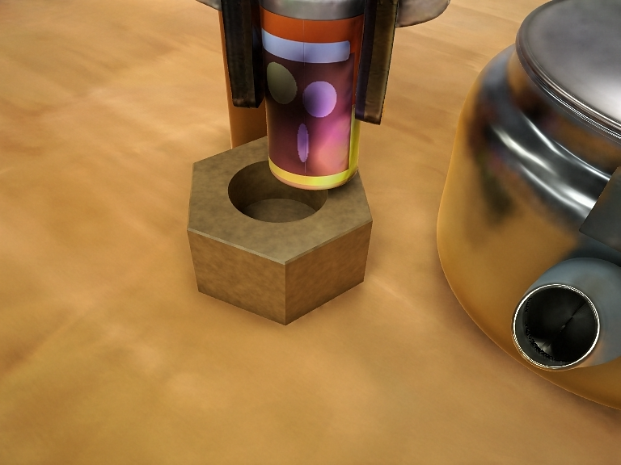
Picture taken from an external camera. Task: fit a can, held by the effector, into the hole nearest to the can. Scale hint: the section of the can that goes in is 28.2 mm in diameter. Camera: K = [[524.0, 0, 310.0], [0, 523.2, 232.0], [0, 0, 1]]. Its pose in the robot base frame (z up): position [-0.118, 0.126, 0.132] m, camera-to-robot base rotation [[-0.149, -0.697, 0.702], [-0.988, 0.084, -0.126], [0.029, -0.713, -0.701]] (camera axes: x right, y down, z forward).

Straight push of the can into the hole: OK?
No. Tilt the can's back end 5° towards the camera, pivoting on its leading end. Shift the can 10.7 mm left and 7.9 mm towards the camera. Then slide it straight in.
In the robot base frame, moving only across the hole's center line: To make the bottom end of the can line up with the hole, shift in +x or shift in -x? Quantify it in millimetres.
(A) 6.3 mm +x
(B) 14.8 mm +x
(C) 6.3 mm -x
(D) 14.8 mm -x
C
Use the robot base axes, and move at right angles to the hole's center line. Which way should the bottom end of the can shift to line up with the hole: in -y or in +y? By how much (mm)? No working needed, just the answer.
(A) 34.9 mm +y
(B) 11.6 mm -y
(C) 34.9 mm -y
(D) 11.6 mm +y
D
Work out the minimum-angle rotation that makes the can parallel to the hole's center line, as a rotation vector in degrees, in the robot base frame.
[-1, -5, 0]
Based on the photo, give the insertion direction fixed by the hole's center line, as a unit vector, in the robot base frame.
[0.00, 0.00, -1.00]
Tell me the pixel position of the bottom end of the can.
(312, 168)
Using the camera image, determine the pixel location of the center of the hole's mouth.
(278, 189)
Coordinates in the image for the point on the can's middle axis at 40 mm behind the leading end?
(318, 40)
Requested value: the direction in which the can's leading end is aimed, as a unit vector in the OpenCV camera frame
[-0.04, 0.78, 0.63]
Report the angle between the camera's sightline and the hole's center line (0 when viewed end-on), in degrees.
50°
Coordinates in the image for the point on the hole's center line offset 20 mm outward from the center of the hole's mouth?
(277, 134)
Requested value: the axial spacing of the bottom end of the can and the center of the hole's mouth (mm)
2.1 mm
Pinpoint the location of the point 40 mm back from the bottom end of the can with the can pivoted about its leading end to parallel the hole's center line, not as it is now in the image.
(317, 46)
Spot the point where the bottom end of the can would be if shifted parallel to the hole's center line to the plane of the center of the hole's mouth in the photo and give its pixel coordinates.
(312, 173)
